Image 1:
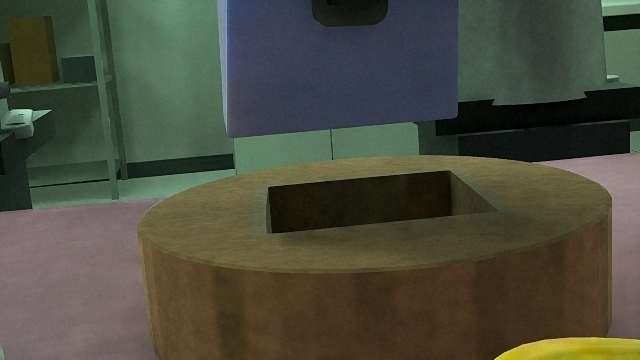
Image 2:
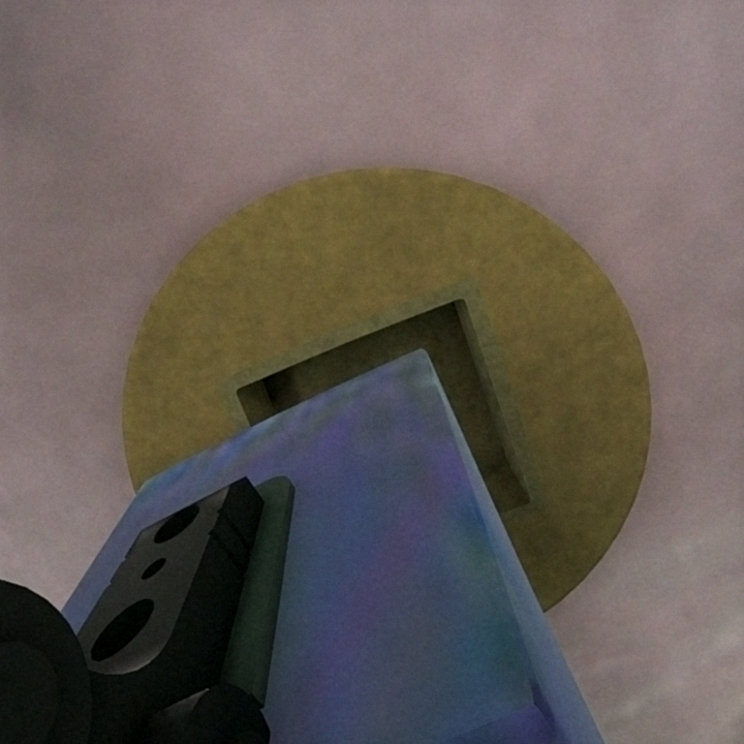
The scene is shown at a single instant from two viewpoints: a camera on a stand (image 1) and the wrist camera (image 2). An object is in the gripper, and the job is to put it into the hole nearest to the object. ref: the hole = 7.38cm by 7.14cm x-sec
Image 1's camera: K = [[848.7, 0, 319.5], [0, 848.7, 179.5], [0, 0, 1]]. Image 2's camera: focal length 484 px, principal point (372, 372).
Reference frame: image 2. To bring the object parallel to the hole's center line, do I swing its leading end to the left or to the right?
Right

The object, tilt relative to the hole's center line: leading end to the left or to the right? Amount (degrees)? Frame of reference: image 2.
Left, 3°

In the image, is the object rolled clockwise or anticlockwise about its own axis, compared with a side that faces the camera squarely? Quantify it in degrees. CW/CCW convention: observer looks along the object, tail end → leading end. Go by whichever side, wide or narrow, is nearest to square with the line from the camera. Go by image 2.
Anticlockwise, 27°

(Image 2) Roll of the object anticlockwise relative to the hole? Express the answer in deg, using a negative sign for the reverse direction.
4

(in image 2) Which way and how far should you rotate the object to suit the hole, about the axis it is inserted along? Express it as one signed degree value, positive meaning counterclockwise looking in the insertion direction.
-4°

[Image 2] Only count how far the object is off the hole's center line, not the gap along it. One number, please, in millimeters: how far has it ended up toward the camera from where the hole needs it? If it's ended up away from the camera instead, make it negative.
-7 mm

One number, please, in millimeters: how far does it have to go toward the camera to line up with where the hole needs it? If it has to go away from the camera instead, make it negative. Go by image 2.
+7 mm

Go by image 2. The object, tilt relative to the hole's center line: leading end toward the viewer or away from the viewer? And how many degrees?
Toward, 5°

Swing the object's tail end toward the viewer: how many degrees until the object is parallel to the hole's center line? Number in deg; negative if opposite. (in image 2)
5
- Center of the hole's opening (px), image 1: (369, 198)
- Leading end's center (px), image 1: (328, 106)
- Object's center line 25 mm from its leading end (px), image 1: (325, 32)
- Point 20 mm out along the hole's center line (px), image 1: (366, 142)
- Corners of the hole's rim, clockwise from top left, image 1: (263, 186), (449, 170), (501, 212), (266, 234)
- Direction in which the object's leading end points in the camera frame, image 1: [0.05, 0.95, 0.30]
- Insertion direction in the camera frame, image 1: [0.07, 0.98, 0.21]
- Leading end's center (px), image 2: (342, 530)
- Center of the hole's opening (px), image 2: (385, 449)
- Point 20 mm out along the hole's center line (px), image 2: (386, 480)
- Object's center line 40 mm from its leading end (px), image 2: (338, 686)
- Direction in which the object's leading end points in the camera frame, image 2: [-0.04, -0.33, 0.94]
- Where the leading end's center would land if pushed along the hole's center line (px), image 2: (349, 468)
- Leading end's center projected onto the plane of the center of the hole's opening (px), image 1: (334, 202)
